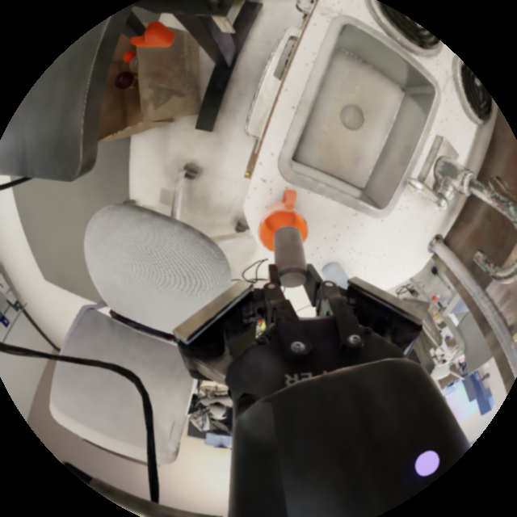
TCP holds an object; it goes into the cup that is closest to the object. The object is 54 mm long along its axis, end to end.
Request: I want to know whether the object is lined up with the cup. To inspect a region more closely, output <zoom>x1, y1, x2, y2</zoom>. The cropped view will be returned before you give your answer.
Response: <zoom>210, 140, 350, 280</zoom>
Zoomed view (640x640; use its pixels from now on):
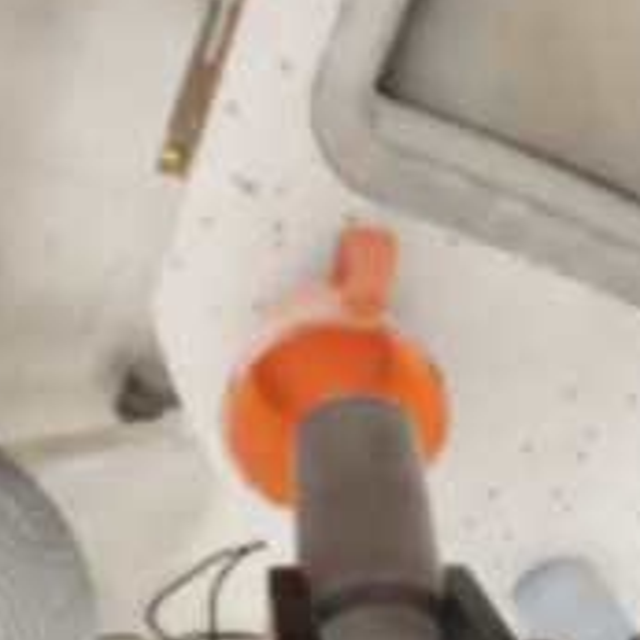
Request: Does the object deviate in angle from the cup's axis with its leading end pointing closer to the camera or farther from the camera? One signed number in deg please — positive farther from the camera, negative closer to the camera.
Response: -13.3
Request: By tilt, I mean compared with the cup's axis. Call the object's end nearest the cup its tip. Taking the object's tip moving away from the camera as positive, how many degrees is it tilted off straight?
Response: -13.3°
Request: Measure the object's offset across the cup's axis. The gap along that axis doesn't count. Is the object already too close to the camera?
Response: Yes
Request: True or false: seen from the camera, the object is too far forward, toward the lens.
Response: True
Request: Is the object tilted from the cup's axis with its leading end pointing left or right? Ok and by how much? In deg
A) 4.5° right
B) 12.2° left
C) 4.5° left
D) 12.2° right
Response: A
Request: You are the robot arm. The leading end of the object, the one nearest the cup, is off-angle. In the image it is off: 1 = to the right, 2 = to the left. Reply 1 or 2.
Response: 1
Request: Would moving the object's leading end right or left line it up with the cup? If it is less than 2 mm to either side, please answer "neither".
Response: left
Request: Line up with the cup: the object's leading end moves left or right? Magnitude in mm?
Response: left, 3.3 mm
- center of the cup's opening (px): (336, 424)
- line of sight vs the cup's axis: 30.8°
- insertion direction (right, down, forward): [0.00, -0.61, 0.79]
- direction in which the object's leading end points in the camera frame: [0.01, -0.78, 0.62]
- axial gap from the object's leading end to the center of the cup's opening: 25.8 mm
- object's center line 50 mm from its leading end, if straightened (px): (387, 578)
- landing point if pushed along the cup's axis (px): (338, 377)
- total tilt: 14.0°
